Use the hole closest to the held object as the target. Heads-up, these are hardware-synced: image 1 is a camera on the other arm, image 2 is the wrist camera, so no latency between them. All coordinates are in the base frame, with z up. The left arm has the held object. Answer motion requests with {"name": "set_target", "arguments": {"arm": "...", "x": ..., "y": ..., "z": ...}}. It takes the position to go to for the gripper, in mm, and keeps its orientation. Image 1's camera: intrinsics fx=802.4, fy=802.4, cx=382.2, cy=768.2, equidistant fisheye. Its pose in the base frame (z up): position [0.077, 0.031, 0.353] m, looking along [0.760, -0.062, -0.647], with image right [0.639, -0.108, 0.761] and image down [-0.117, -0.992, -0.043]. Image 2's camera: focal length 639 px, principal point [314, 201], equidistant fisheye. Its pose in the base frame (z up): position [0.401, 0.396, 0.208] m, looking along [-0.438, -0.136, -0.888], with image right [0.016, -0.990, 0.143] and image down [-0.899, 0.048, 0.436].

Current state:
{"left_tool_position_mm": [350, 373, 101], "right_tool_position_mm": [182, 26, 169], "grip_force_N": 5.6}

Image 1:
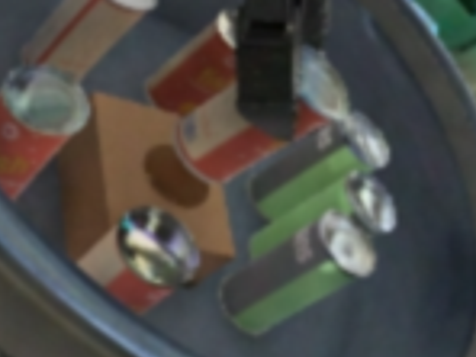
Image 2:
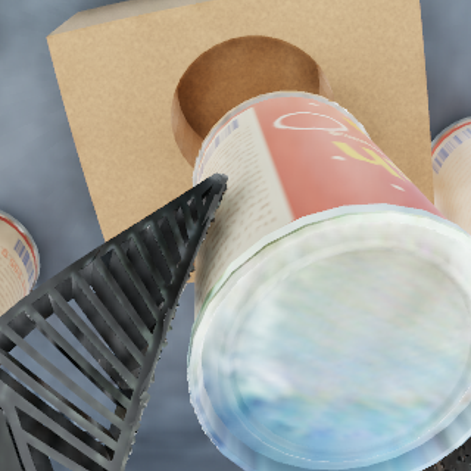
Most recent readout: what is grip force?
5.6 N

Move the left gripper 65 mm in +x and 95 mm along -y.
{"name": "set_target", "arguments": {"arm": "left", "x": 415, "y": 278, "z": 101}}
